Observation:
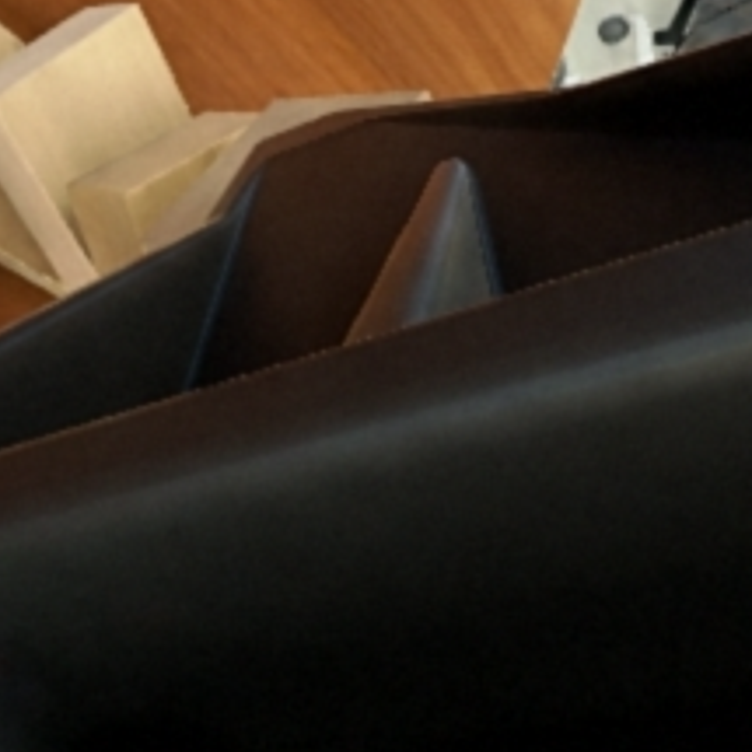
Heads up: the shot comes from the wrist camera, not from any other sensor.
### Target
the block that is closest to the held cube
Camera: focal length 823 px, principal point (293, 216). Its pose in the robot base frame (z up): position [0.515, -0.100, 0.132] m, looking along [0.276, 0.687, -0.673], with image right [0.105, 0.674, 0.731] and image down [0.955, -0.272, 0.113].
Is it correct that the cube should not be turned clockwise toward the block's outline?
No
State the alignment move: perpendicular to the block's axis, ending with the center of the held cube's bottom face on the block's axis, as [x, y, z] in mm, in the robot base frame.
[0.1, -0.4, 0.0]
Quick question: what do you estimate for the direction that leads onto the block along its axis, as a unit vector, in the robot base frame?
[0.00, 0.00, -1.00]
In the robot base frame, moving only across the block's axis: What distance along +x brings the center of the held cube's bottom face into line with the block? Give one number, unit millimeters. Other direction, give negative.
0.1
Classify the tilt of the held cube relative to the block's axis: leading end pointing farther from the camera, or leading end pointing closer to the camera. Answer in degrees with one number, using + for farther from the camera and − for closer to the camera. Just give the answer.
7
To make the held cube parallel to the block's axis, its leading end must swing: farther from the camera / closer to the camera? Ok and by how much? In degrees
7° closer
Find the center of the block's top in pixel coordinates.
(231, 239)
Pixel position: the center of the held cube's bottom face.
(266, 244)
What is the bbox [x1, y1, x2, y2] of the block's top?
[123, 111, 315, 375]
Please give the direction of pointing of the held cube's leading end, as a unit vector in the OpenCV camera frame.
[-0.64, -0.08, 0.76]
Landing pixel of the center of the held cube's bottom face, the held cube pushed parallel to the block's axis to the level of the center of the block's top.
(232, 238)
